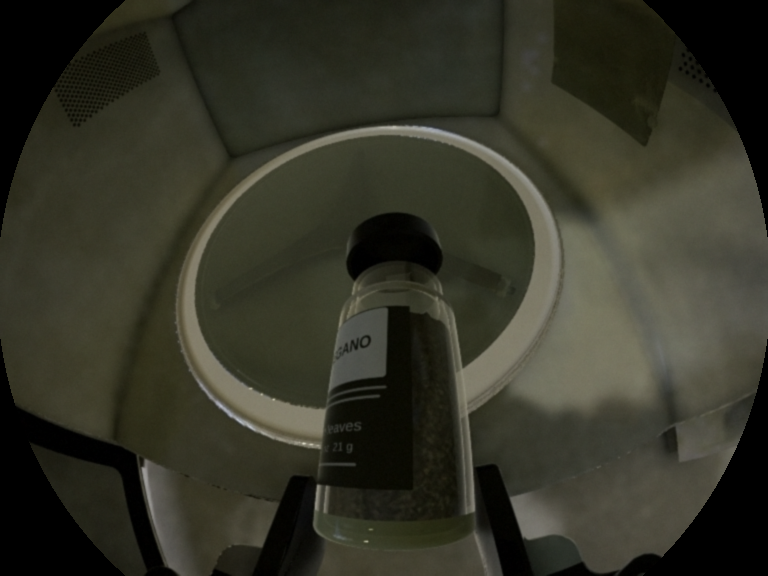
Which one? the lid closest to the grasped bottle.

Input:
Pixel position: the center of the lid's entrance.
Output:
[395, 265]

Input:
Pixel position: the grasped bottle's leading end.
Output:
[397, 294]

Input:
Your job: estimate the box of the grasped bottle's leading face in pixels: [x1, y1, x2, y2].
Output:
[353, 260, 441, 321]

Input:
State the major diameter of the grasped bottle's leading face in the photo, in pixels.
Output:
89

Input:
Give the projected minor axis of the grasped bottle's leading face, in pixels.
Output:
60

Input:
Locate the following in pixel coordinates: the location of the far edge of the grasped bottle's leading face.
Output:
[399, 321]

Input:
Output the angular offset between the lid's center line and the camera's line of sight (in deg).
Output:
50

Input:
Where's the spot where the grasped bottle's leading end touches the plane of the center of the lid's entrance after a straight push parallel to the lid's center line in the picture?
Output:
[394, 265]

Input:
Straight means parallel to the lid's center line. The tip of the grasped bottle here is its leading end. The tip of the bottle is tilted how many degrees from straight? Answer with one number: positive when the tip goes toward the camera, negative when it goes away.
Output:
-9°

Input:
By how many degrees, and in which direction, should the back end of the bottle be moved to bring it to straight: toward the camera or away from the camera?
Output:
9°, away from the camera
